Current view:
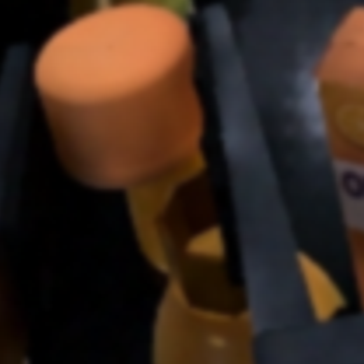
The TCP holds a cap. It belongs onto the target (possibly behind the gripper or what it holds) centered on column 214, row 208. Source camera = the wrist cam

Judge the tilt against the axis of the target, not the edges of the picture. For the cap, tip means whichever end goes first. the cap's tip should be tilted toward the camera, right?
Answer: no
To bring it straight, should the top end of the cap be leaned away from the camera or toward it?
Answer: Lean it 2.8 degrees toward the camera.
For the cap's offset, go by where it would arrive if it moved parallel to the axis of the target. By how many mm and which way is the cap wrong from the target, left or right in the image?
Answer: 11 mm left
